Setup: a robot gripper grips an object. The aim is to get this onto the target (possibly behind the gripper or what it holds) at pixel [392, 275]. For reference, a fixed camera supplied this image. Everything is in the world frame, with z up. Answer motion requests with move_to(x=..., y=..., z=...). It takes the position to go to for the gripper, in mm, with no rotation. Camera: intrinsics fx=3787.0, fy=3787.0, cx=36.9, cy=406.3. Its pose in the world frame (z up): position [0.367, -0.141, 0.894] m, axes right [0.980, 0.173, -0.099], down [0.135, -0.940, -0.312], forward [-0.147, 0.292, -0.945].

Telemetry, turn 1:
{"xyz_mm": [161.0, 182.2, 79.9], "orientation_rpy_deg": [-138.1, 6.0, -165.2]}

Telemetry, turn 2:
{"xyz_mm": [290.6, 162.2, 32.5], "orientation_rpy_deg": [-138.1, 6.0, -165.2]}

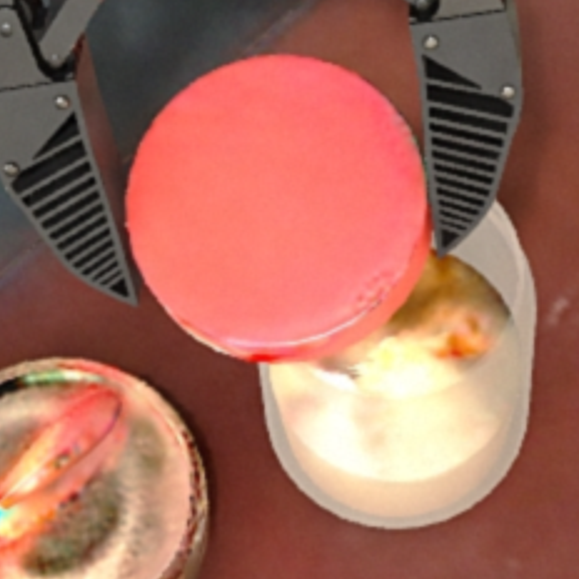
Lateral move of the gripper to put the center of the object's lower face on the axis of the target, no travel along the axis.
move_to(x=316.4, y=162.4, z=32.5)

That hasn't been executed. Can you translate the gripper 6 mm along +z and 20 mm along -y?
move_to(x=290.6, y=142.2, z=38.5)
